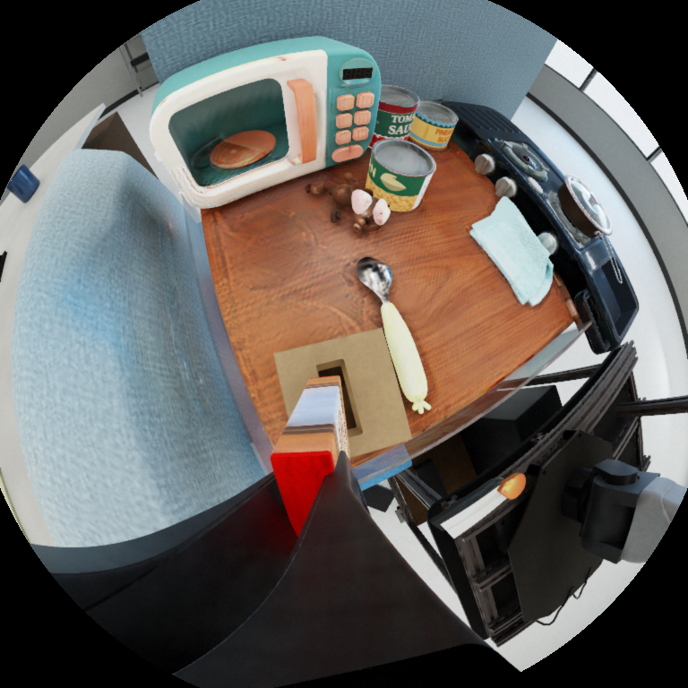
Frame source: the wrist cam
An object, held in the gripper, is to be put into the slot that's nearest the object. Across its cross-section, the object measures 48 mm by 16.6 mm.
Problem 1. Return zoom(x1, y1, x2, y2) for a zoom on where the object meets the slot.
zoom(250, 330, 430, 510)
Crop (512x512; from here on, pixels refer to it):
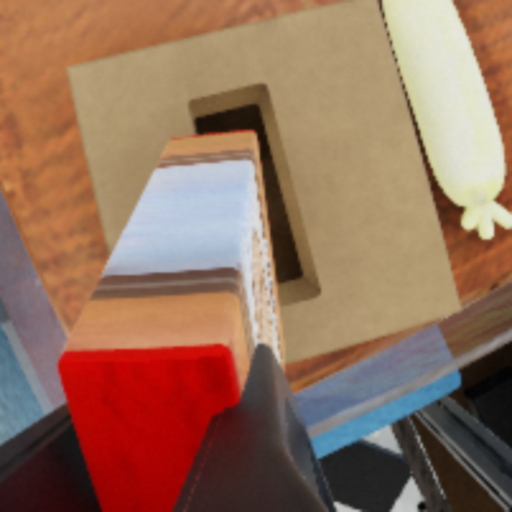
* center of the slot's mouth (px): (254, 199)
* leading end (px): (229, 249)
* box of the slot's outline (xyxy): [186, 81, 322, 317]
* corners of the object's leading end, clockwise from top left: (168, 137), (256, 127), (285, 347), (205, 353)
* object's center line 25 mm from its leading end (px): (219, 312)
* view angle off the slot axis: 2.4°
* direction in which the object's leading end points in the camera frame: [0.02, -0.15, 0.99]
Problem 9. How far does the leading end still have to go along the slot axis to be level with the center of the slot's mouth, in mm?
Hard to tell when looking along the axis: about 11 to 28 mm. A side view would settle it.
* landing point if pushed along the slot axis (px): (228, 243)
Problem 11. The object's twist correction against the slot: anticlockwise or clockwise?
The twist correction is anticlockwise.
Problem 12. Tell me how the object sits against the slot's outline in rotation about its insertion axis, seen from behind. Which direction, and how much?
Clockwise, 7.2 degrees
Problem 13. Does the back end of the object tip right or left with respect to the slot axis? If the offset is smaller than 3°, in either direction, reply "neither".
left
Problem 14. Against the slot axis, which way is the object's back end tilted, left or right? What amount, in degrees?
4.2° left
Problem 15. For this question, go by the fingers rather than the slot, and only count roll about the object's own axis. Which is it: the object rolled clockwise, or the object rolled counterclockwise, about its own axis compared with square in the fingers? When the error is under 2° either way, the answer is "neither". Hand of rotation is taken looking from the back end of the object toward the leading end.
clockwise
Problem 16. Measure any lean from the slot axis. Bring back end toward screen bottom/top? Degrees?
Toward screen top, 20.8°
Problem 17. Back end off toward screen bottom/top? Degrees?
Toward screen bottom, 20.8°
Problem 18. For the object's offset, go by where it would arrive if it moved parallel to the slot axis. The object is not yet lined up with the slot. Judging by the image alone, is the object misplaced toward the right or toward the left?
Toward the left
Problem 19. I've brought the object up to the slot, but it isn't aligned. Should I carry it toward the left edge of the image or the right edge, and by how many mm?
The right edge, 5.6 mm
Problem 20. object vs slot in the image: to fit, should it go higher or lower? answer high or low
high
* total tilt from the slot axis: 21.3°
